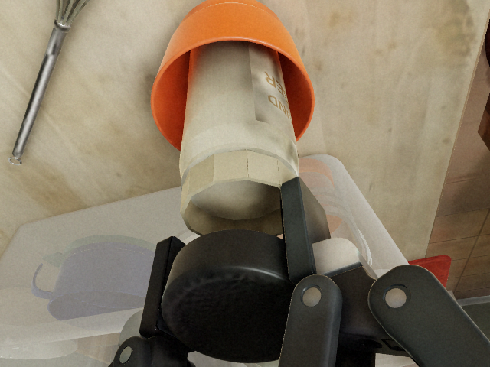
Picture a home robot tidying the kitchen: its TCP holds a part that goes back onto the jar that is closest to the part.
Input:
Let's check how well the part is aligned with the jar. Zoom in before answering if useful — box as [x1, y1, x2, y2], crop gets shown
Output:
[90, 77, 380, 367]
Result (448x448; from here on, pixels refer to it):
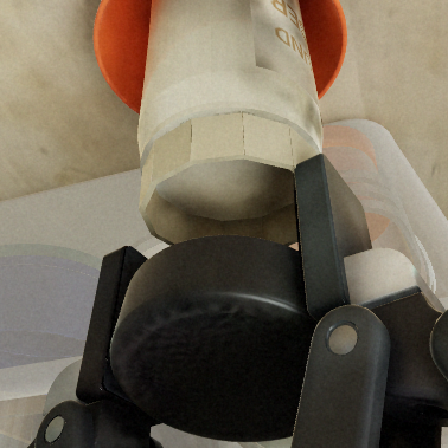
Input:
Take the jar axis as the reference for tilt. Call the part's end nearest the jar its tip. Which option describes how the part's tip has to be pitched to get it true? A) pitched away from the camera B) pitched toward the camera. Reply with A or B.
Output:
B
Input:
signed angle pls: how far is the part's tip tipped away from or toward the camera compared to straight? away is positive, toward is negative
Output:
+15.0°
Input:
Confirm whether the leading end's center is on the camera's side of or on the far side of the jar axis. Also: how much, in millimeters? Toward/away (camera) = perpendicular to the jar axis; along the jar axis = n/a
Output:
Far side, 6.2 mm
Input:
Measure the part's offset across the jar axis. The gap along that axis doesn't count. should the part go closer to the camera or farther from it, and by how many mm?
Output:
closer to the camera, 6.2 mm
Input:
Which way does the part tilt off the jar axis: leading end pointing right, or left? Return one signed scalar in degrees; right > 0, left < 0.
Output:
5.9
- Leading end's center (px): (237, 316)
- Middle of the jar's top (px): (232, 213)
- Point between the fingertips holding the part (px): (228, 222)
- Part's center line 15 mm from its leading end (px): (231, 378)
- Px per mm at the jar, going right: 4.3
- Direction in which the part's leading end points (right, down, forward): [0.07, -0.59, 0.80]
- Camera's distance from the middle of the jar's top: 13.2 cm
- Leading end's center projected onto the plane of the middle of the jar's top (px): (234, 228)
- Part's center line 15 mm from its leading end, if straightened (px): (239, 387)
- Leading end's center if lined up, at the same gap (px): (235, 303)
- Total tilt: 16.1°
